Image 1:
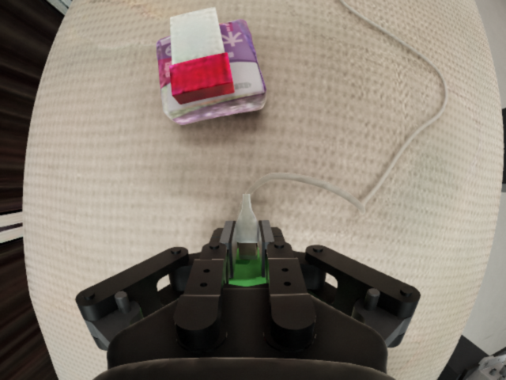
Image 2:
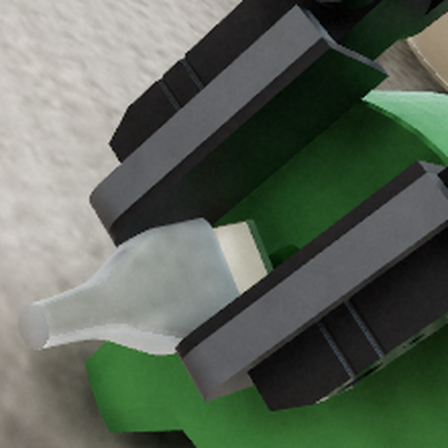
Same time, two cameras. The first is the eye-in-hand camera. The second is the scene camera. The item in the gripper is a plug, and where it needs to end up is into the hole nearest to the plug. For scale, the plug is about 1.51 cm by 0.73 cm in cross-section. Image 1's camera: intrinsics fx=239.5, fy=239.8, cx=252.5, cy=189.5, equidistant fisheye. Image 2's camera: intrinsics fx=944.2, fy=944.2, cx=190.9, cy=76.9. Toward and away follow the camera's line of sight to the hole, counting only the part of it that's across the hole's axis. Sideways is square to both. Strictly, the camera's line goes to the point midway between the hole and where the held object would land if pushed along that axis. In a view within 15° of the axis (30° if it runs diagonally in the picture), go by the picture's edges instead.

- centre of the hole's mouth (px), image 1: (237, 261)
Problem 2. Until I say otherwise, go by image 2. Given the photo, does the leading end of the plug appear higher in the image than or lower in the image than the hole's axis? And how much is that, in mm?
higher, 7 mm
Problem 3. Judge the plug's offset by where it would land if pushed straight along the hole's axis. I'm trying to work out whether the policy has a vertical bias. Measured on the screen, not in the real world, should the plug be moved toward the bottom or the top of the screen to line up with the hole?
Bottom
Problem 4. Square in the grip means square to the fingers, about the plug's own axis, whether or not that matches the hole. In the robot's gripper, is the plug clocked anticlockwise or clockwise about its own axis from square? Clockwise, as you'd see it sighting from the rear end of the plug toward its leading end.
clockwise
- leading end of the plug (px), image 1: (248, 258)
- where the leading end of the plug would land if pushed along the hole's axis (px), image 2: (269, 260)
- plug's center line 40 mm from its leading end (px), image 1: (246, 200)
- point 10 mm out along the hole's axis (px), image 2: (261, 316)
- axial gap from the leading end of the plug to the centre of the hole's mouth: 2 mm
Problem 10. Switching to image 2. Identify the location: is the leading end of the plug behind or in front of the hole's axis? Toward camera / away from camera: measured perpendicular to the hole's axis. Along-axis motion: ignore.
behind
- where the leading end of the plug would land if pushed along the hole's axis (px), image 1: (248, 261)
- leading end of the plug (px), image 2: (262, 262)
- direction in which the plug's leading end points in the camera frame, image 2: [0.60, 0.00, 0.80]
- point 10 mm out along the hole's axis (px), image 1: (237, 248)
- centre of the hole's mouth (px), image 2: (298, 303)
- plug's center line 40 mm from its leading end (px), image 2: (60, 319)
